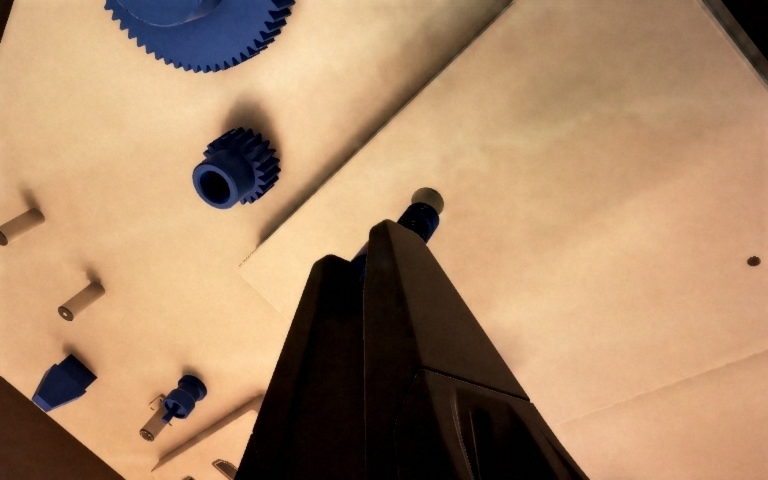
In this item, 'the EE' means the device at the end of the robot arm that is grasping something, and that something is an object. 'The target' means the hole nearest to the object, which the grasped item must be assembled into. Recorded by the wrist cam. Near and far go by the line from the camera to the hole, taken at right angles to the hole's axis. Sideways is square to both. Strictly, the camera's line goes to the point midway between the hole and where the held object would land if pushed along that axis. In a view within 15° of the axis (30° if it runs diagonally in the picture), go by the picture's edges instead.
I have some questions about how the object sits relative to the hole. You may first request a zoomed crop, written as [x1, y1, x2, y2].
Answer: [330, 100, 500, 270]
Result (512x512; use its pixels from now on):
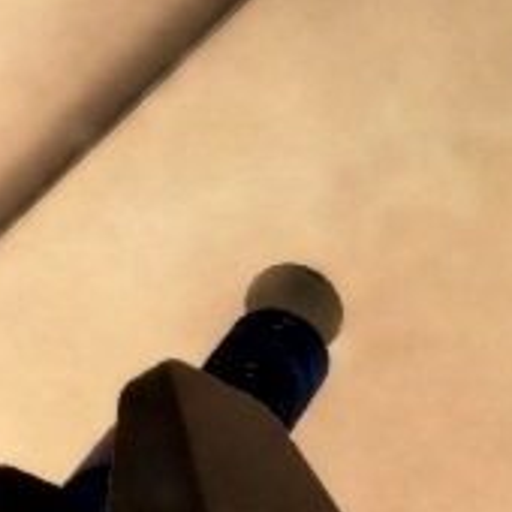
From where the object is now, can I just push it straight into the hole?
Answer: Not yet. Swing the object's rear end 3 degrees right, pivoting on its leading end. Shift the object 0.8 mm left and 9.0 mm to the far side. Then push it straight in.
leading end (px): (279, 353)
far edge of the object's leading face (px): (256, 391)
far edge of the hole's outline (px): (272, 345)
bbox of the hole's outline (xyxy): [245, 264, 342, 353]
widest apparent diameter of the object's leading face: 106 px
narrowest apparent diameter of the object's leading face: 88 px
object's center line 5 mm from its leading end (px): (257, 383)
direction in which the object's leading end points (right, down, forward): [0.38, -0.48, 0.79]
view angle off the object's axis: 34 degrees
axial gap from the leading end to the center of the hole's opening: 20.7 mm
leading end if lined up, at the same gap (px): (222, 427)
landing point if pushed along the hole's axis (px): (346, 239)
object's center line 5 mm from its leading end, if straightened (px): (260, 385)
